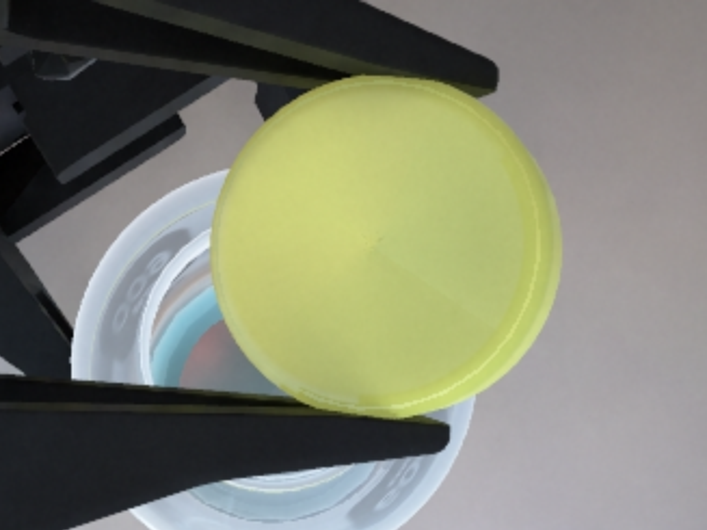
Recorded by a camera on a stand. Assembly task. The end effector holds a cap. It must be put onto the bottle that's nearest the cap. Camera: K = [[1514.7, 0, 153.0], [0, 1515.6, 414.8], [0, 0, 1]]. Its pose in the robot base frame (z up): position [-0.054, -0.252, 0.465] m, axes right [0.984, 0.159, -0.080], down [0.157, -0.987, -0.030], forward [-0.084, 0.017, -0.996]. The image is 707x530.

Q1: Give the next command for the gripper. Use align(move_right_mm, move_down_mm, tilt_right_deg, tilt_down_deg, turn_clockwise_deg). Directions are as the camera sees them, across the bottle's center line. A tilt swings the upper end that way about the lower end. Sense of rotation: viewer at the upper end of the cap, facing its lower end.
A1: align(-16.2, 10.9, 14, -4, 0)
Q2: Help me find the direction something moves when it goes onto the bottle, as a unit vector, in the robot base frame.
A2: [0.00, 0.00, -1.00]
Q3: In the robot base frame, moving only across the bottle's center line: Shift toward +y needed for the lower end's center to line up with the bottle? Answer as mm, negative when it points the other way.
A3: -13.3
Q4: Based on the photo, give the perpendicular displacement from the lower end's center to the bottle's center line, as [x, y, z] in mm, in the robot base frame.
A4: [-14.3, -13.3, 0.0]
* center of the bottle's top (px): (273, 345)
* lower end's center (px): (397, 254)
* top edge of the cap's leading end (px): (395, 93)
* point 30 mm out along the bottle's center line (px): (272, 326)
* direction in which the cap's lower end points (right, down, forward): [0.32, -0.04, 0.94]
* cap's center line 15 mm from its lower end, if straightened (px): (407, 237)
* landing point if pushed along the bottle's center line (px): (391, 265)
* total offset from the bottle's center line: 19.5 mm
